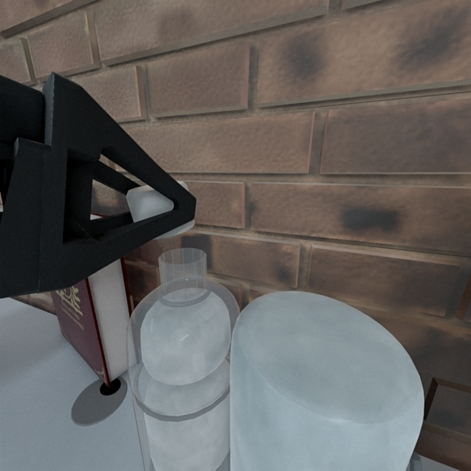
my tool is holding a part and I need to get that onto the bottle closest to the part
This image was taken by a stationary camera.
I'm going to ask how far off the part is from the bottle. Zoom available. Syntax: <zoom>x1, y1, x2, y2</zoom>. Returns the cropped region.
<zoom>110, 140, 240, 270</zoom>
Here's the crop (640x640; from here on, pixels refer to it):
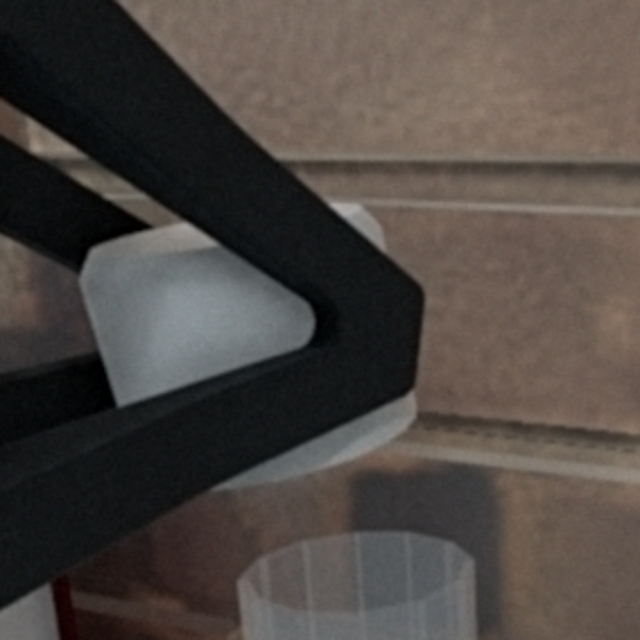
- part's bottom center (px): [282, 435]
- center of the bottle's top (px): [358, 569]
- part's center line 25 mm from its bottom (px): [235, 259]
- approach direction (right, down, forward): [-0.01, 0.96, 0.28]
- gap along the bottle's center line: 18.4 mm
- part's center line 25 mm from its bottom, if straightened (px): [267, 254]
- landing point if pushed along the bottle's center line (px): [293, 557]
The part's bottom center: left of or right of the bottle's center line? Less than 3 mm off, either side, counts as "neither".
left
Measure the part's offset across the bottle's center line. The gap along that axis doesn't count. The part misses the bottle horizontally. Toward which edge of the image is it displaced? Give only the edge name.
left
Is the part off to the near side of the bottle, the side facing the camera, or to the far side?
far
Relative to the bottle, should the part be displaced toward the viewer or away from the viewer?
Toward the viewer
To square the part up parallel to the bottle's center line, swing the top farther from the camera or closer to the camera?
farther
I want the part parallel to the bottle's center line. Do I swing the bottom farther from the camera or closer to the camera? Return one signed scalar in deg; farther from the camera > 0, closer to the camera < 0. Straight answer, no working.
-4.4
